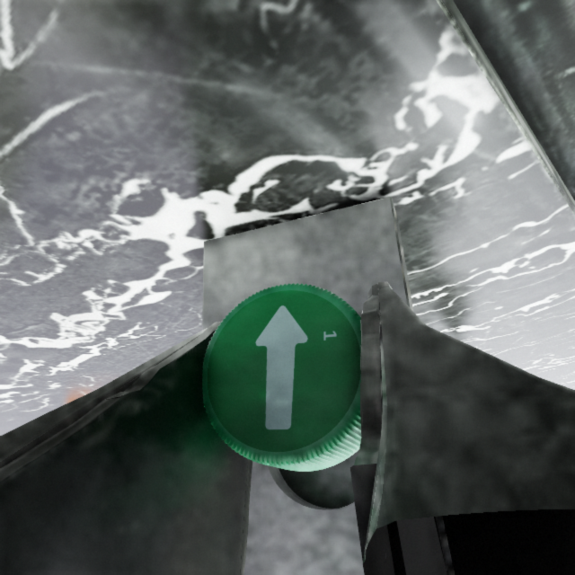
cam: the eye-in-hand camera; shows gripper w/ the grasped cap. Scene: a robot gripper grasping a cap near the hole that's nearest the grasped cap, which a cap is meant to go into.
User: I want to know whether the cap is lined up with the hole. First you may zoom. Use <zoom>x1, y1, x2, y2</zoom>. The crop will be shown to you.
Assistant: <zoom>210, 220, 530, 540</zoom>
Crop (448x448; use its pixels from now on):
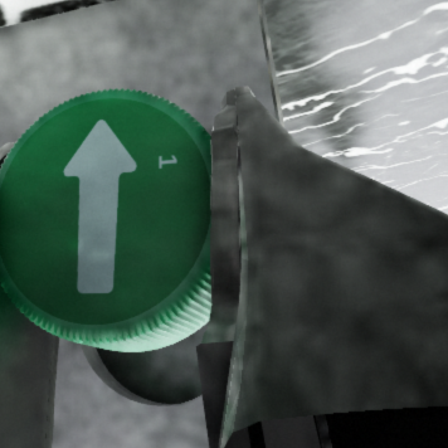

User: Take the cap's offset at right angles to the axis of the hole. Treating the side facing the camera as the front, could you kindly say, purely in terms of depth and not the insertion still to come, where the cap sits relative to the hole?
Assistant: In front of it

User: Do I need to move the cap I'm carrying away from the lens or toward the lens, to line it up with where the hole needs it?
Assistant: I need to move it away from the lens.

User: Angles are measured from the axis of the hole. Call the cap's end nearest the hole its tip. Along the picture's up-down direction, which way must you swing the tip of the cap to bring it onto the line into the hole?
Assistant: Upward
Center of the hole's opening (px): x=157, y=307
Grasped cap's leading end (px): x=132, y=228
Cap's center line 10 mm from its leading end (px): x=106, y=210
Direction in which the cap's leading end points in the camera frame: [0.33, 0.39, 0.86]
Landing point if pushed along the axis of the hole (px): x=202, y=270
